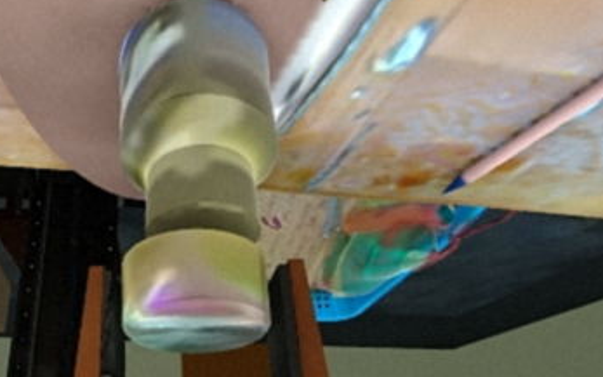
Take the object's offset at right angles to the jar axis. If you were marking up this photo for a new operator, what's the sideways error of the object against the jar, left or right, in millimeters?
Left, 4 mm
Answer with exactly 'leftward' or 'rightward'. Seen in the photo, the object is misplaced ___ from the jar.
leftward
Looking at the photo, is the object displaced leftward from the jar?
Yes
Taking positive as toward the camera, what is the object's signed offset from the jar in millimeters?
-3 mm
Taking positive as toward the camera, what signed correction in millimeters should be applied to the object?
+3 mm
